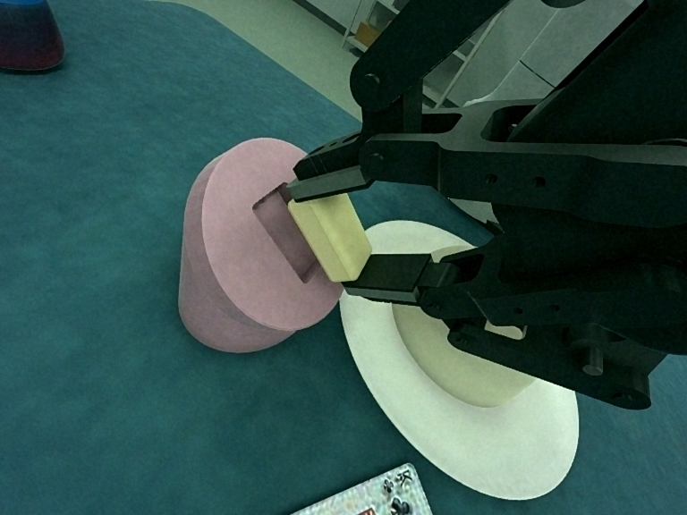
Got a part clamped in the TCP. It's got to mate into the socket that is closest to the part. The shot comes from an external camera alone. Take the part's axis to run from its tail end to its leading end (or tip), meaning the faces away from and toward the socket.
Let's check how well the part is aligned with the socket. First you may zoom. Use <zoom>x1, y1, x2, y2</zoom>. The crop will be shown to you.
<zoom>210, 150, 390, 330</zoom>
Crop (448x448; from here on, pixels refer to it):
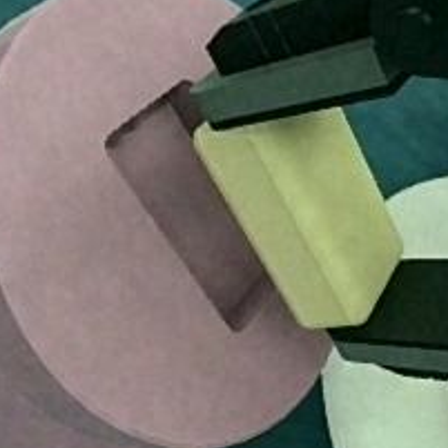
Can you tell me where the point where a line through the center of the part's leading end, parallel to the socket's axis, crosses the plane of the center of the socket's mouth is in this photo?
(219, 218)
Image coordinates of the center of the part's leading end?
(274, 206)
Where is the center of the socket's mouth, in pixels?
(213, 207)
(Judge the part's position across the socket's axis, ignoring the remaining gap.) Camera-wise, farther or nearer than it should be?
Farther
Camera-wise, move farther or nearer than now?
Nearer
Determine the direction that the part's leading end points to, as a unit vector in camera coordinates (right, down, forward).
[-0.83, 0.11, 0.54]
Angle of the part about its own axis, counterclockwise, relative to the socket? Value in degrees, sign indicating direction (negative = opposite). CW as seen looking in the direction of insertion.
0
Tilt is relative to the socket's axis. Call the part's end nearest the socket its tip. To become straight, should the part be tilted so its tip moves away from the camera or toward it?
It should be tilted so its tip moves away from the camera.
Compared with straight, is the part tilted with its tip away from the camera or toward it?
It's tilted with its tip toward the camera.
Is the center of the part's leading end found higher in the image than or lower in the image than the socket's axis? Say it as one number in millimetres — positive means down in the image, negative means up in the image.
2.3
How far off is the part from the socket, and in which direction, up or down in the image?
2.3 mm down
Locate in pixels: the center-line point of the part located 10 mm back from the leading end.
(319, 197)
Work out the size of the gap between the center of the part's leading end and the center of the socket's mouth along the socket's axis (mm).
14.5
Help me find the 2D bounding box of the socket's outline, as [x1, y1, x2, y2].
[99, 70, 300, 341]
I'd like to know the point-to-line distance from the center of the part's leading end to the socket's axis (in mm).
2.6
